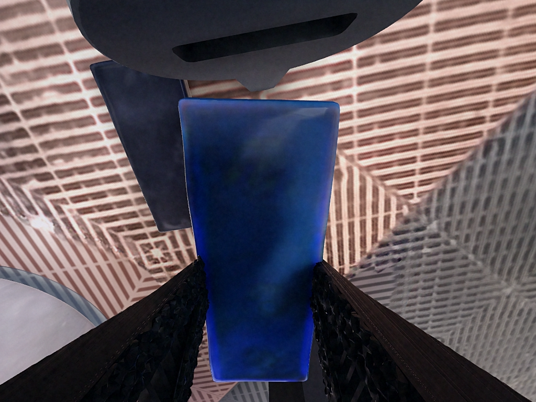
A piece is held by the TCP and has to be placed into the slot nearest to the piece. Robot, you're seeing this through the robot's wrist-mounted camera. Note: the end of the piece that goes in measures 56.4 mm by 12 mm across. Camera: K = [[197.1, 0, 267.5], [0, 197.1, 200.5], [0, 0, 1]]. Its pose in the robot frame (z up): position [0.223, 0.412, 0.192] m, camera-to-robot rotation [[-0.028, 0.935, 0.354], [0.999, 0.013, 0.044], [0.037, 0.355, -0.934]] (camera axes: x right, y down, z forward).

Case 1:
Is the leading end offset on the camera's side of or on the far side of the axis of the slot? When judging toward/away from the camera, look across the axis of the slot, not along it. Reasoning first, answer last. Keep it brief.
Leading end at (260,100), slot at (263,40)
Gap along the axis ≈ 19.1 mm
Pushed straight in, it lands at (249,33)
Its miss has a component of 9.5 px towards the camera
Scale that way ≈ 1.25 px/mm
Offset = 9.5 / 1.25 = 7.6 mm
So: camera's side
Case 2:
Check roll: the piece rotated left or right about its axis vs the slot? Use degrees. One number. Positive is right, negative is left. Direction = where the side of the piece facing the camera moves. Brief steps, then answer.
Across its leading end, its midline runs from (182,98) to (336,101)
Matched to the slot, that would run from (182,98) to (336,101)
So it's rolled about 0°
So: 0
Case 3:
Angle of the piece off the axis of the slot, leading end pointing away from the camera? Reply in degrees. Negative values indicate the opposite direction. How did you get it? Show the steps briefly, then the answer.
If it were straight, the piece would be seen about 84° from end-on
It's seen about 82° from end-on
Its back end leans 84 - 82 = 2° towards the camera, so its leading end points away from the camera
So: 2
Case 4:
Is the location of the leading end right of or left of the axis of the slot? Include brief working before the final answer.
Leading end at (260,100), slot at (263,40)
Gap along the axis ≈ 19.1 mm
Pushed straight in, it lands at (249,33)
Its miss has a component of 12.5 px left
Scale that way ≈ 3.0 px/mm
Offset = 12.5 / 3.0 = 4.2 mm
So: left
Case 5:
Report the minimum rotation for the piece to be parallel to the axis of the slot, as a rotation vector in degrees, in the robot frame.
[0, 2, 10]
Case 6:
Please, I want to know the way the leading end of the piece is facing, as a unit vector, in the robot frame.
[-1.00, -0.01, -0.03]
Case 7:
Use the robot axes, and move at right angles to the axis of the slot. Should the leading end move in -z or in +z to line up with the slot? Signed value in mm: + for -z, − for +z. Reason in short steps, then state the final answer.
Move right ≈ 4.2 mm, along [-0.19, 0.98, 0.05]
Move away from the camera ≈ 7.6 mm, along [-0.01, 0.04, -1.00]
z: 4.2 × 0.05 + 7.6 × -1.0 = -7.4 mm
So: 7.4
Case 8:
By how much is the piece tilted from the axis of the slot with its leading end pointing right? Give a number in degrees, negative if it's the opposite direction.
10
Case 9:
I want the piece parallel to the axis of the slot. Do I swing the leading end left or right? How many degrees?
10° left
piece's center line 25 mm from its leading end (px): (259,170)
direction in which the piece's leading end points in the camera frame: [0.02, -0.94, -0.33]
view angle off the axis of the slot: 72°
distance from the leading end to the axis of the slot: 8.7 mm
